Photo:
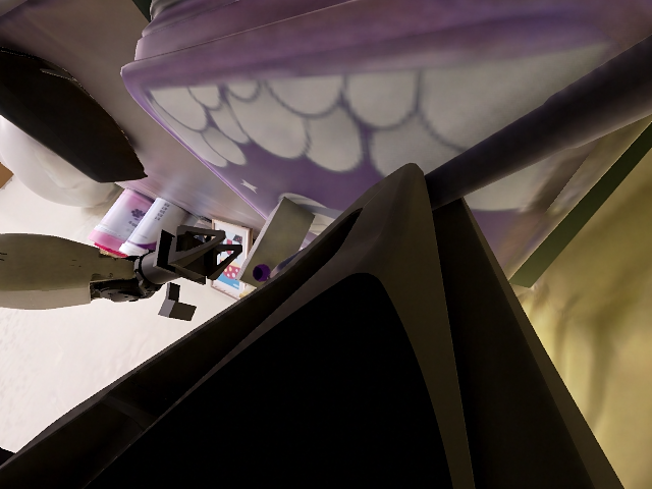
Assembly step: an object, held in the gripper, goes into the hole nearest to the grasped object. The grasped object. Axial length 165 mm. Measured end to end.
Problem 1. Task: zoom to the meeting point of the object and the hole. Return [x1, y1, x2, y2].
[210, 220, 320, 330]
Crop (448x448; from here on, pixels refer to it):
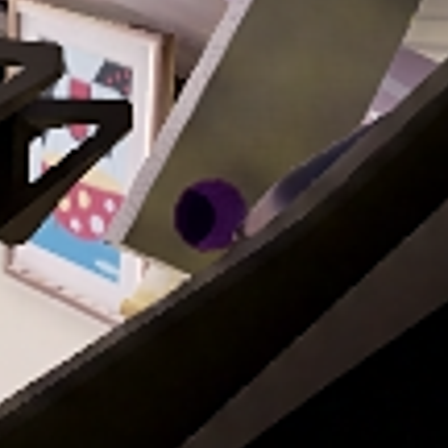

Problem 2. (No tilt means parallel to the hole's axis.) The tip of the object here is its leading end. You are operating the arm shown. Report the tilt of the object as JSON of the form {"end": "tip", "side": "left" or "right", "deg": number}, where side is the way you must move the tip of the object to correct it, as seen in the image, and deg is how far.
{"end": "tip", "side": "right", "deg": 10}

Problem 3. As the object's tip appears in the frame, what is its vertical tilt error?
Tip tilted down

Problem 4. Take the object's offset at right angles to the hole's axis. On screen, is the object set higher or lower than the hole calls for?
lower

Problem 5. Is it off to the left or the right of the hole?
right

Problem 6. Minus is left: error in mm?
2.8 mm

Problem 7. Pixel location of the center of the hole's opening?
x=211, y=215

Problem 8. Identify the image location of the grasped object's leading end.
x=235, y=236

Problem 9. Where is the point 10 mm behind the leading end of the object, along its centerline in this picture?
x=264, y=220

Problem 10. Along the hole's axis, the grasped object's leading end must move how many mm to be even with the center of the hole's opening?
Can't tell exactly from nearly end-on: roughly 0 to 7 mm. A side view would help.

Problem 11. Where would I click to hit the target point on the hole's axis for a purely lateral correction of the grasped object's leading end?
x=213, y=214

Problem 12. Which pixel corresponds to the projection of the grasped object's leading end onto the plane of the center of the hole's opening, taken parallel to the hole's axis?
x=232, y=236
